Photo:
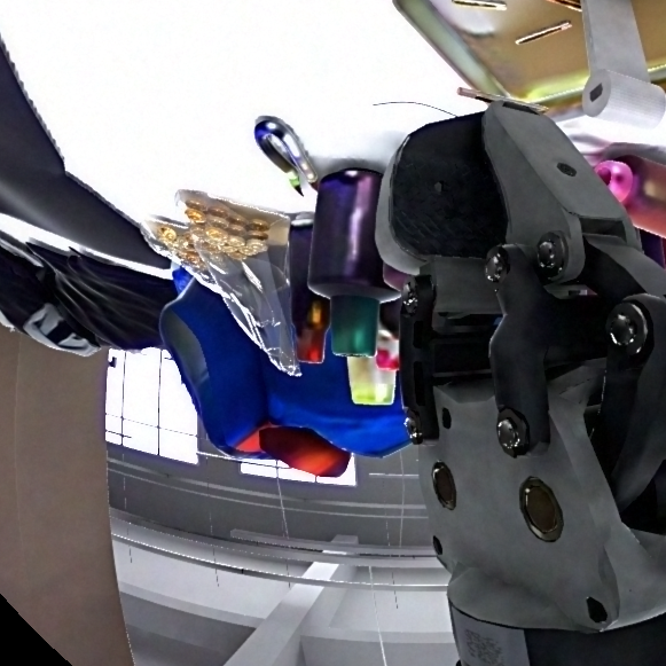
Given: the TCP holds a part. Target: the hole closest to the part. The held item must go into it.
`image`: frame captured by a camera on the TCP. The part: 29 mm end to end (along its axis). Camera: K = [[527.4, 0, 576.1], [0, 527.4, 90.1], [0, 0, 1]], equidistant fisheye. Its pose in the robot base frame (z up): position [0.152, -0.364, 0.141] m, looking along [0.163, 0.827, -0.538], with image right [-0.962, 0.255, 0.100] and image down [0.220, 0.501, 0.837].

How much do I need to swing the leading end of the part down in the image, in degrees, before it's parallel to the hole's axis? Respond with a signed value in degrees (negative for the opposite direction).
0.3

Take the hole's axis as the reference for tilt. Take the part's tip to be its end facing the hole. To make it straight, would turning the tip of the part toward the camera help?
Yes

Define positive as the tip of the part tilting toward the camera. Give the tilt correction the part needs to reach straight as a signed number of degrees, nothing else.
6.6

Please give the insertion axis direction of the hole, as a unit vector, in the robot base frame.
[-0.66, 0.75, 0.00]

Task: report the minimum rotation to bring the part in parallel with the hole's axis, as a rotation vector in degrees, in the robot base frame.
[3, 3, 5]

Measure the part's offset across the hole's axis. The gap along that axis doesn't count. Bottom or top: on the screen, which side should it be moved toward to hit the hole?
top

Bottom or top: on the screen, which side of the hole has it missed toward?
bottom

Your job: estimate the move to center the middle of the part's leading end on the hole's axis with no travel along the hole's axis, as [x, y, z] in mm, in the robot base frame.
[-0.5, -0.4, -11.1]

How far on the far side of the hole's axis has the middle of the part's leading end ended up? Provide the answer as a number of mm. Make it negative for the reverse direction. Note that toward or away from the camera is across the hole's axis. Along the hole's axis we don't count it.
-6.2

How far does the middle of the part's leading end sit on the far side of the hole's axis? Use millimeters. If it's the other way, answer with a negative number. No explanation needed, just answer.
-6.2
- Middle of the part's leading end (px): (547, 111)
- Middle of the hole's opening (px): (596, 92)
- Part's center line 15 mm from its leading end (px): (503, 101)
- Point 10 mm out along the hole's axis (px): (569, 85)
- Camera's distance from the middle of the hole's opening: 16.6 cm
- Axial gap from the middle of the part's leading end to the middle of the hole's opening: 18.5 mm
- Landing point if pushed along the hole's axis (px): (599, 124)
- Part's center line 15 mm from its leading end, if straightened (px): (500, 100)
